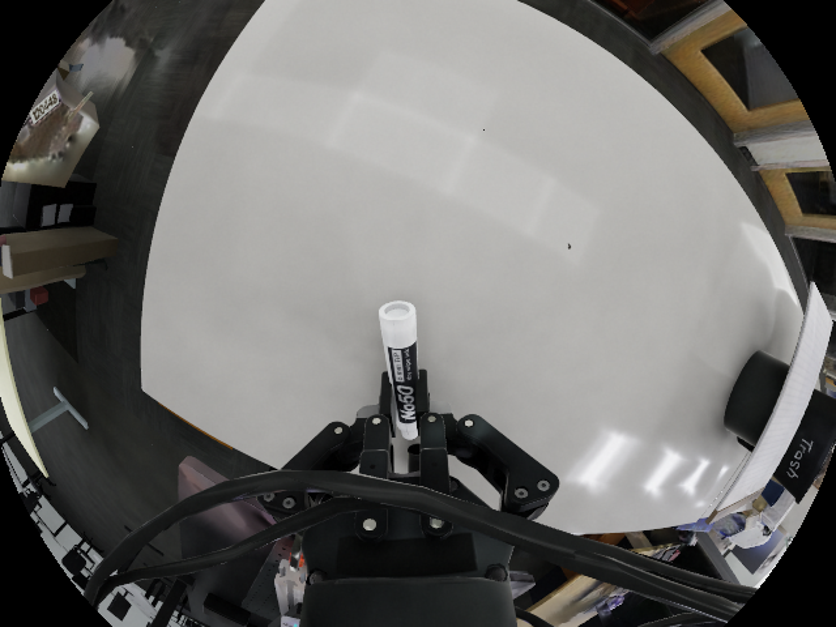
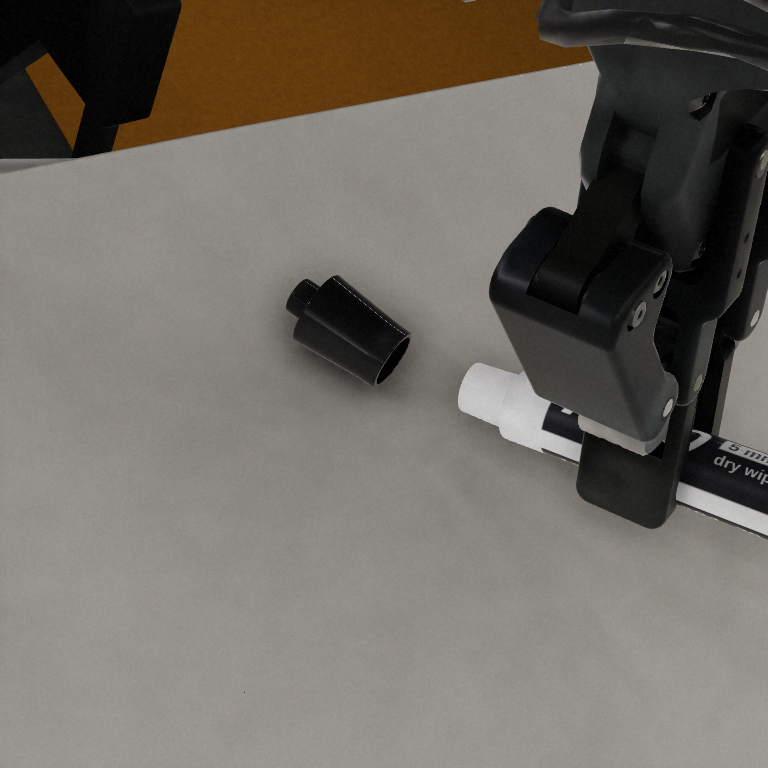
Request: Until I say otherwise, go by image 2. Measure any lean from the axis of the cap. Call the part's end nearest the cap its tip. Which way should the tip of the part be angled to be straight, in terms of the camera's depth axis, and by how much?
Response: Toward the camera, 15°
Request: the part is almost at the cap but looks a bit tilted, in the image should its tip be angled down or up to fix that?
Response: its tip should be angled up.
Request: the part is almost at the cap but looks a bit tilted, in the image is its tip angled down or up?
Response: its tip is angled down.
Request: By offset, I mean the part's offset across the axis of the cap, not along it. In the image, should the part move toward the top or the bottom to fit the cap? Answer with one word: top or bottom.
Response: bottom
